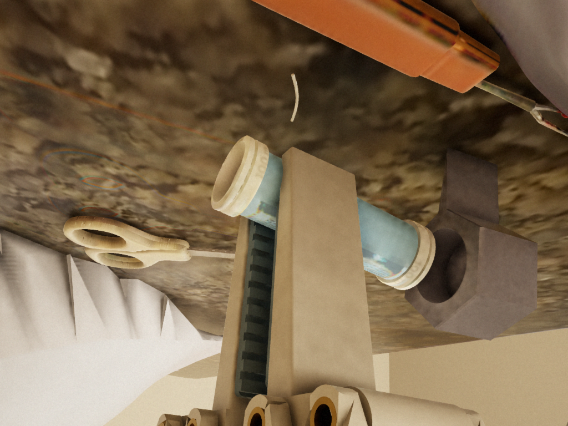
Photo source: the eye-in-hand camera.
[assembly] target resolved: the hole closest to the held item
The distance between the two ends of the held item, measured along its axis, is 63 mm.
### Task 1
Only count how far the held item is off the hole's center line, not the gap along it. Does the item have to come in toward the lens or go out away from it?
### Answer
in
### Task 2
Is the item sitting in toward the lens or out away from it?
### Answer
out
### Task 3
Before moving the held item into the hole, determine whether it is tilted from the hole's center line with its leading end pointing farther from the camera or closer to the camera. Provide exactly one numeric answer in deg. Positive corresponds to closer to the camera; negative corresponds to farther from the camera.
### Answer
-4.0
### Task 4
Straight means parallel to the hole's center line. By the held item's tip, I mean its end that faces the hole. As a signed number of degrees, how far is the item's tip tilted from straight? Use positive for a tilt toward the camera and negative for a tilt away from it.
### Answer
-4.0°
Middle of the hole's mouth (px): [438, 265]
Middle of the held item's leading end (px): [410, 258]
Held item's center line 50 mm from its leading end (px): [265, 189]
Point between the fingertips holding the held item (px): [297, 192]
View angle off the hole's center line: 52.6°
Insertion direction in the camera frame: [0.92, 0.25, 0.31]
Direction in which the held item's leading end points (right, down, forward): [0.84, 0.39, 0.37]
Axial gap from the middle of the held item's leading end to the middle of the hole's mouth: 4.9 mm
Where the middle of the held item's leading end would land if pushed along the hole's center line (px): [423, 261]
